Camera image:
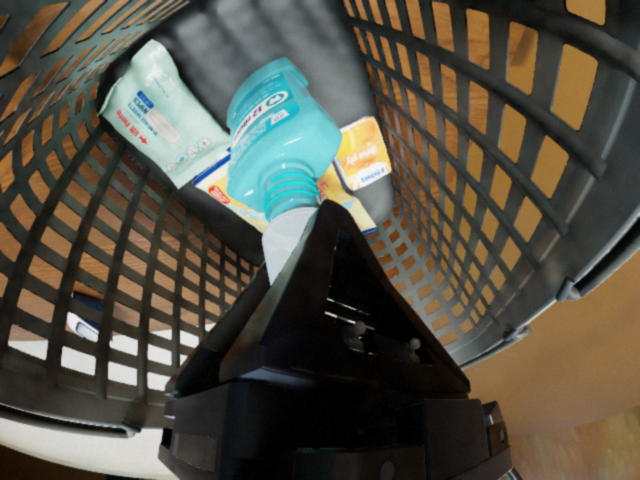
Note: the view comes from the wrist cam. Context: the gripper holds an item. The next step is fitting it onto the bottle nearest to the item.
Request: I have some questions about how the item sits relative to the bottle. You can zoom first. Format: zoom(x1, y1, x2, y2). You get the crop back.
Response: zoom(230, 150, 350, 270)
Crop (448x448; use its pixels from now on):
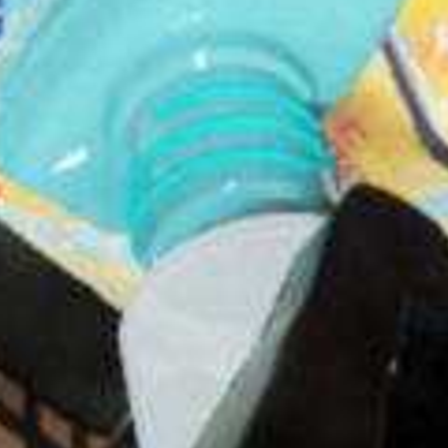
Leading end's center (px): (258,294)
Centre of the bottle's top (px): (249,262)
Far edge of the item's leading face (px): (275,355)
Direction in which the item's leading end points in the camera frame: [-0.24, -0.83, 0.50]
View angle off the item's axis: 57°
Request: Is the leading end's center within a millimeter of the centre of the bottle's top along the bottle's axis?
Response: No
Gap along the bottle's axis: 7 mm
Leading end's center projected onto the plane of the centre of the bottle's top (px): (246,249)
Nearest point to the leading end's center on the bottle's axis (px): (262,307)
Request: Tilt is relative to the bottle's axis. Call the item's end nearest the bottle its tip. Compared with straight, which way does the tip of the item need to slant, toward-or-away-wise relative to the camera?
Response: Away from the camera
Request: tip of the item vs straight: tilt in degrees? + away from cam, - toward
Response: -6°
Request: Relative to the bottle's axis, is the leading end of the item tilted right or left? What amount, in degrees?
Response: 1° right
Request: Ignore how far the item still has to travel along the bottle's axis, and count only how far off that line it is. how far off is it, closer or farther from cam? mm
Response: closer, 3 mm
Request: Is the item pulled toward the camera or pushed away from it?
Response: pulled
